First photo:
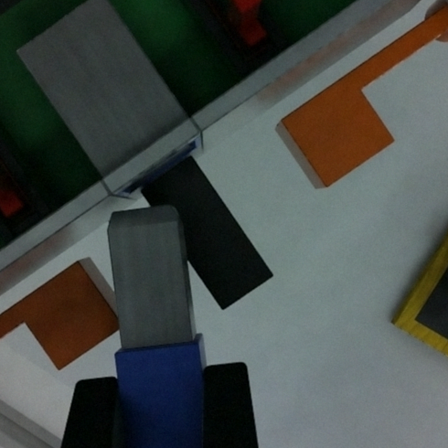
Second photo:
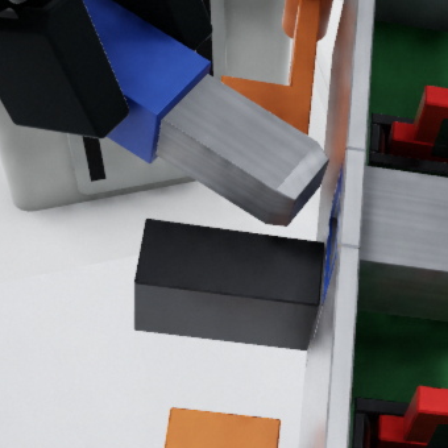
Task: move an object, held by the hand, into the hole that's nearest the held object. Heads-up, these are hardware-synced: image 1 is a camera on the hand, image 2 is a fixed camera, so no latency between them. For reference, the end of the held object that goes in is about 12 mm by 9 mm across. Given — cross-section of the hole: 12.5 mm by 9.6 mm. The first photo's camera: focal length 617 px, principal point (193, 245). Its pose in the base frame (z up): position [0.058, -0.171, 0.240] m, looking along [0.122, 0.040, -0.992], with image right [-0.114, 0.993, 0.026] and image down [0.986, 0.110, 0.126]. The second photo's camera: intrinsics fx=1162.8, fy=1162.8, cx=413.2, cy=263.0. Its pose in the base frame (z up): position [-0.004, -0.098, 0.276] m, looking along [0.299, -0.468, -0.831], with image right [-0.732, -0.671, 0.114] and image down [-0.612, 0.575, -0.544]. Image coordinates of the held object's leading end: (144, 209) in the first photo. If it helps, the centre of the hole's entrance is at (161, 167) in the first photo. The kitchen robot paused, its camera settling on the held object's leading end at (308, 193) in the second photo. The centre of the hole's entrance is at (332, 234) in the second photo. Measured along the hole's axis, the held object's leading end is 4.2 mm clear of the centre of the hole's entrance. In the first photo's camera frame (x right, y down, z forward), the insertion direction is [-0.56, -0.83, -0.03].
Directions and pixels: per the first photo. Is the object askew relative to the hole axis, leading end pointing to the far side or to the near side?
Far side
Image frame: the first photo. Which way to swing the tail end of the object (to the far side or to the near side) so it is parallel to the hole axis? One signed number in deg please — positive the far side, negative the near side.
2
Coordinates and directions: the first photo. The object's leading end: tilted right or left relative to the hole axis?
Right
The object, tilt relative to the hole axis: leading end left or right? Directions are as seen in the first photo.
Right
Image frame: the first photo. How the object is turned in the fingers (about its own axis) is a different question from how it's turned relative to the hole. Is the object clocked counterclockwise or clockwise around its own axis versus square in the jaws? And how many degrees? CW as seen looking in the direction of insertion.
0 degrees
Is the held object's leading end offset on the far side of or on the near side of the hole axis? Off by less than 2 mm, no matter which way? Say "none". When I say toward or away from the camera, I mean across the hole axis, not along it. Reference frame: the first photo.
none
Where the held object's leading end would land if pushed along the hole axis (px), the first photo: (130, 188)
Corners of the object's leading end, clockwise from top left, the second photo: (332, 155), (321, 186), (284, 232), (294, 201)
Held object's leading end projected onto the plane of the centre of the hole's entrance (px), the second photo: (336, 197)
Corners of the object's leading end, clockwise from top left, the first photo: (107, 211), (173, 203), (177, 206), (117, 214)
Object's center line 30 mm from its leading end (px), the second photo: (142, 89)
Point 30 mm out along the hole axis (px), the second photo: (126, 205)
